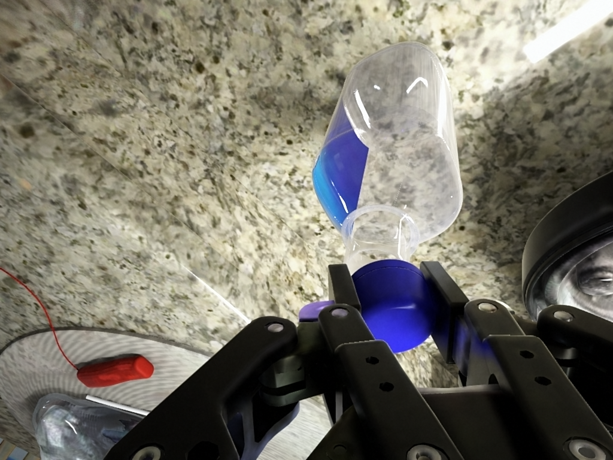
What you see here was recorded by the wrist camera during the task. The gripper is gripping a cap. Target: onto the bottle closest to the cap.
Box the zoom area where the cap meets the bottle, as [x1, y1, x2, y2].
[290, 210, 460, 380]
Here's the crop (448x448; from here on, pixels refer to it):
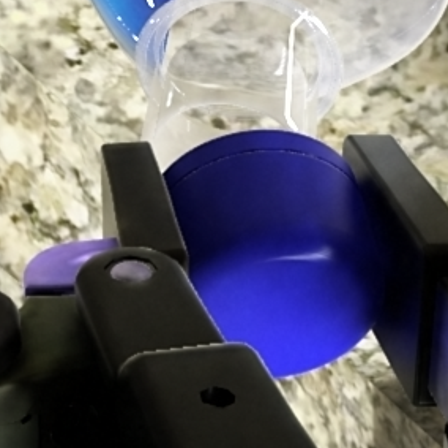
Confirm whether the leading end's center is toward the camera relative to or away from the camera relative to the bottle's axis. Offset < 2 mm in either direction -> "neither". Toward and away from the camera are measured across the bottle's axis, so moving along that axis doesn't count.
Away
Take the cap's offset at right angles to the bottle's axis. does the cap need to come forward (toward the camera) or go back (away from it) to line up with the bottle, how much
forward, 2.4 mm
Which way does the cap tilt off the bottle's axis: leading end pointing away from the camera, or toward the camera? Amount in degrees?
2° away
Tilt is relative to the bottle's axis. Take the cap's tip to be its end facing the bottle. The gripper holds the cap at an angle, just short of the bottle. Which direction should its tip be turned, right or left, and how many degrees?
Right, 14 degrees
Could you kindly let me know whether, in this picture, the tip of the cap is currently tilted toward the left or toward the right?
The tip is tilted toward the left.
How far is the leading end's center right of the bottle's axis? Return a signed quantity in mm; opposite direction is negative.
4.3
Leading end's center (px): (250, 207)
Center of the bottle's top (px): (225, 161)
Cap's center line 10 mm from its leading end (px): (263, 261)
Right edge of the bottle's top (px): (315, 172)
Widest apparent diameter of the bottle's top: 174 px
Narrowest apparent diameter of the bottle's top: 124 px
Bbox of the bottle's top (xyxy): [140, 94, 314, 221]
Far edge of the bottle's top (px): (219, 221)
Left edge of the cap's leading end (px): (145, 211)
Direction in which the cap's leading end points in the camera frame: [-0.03, -0.61, 0.79]
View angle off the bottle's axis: 44°
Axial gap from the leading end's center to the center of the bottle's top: 6.2 mm
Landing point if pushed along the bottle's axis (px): (253, 176)
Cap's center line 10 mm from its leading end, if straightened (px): (245, 261)
